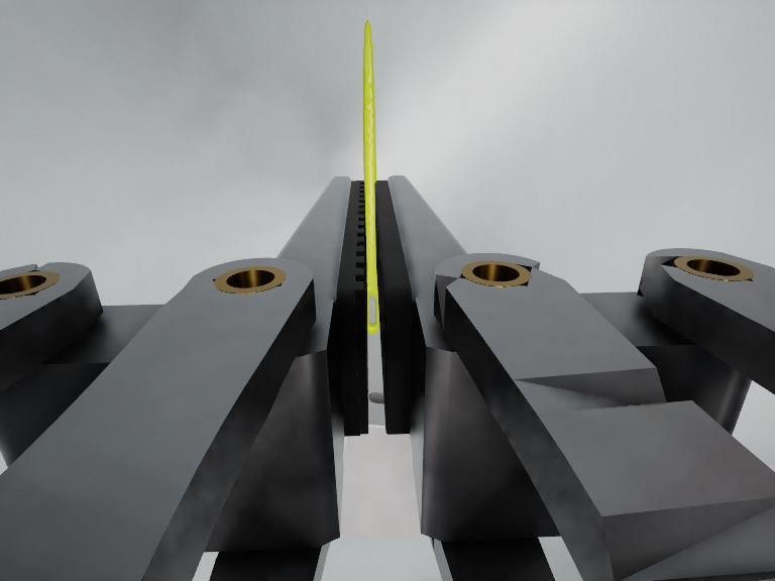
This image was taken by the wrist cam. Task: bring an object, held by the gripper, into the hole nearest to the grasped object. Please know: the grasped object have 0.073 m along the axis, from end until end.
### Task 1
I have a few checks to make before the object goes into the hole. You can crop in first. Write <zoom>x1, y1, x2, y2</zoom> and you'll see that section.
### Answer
<zoom>260, 240, 470, 450</zoom>
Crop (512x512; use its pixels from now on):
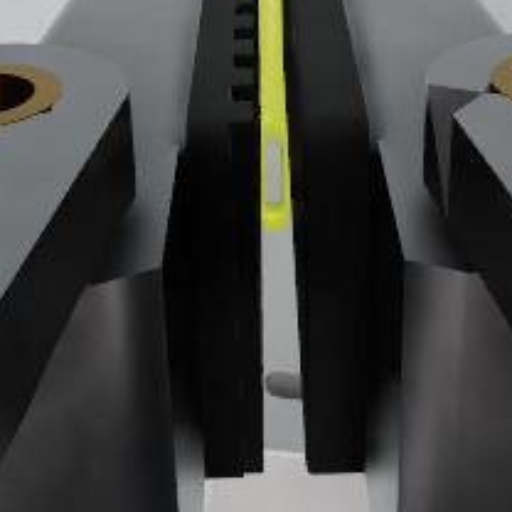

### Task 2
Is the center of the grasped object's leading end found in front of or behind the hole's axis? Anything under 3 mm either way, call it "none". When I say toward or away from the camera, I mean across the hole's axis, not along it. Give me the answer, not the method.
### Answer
none

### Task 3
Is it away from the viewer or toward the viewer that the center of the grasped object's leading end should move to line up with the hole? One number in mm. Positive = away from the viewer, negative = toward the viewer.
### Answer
-2

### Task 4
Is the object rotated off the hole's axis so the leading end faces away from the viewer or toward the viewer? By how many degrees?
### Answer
Away, 1°

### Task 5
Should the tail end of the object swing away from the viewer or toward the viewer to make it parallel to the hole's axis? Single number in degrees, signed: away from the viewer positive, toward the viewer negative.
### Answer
+1

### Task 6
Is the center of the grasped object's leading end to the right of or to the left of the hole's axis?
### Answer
Left

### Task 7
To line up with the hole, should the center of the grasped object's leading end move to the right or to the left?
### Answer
Right
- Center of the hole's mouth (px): [290, 385]
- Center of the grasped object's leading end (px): [273, 229]
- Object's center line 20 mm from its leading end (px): [271, 64]
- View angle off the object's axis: 56°
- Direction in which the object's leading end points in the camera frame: [0.00, 0.88, 0.47]
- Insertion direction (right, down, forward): [-0.19, 0.86, 0.46]
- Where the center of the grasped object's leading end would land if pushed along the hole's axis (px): [245, 362]
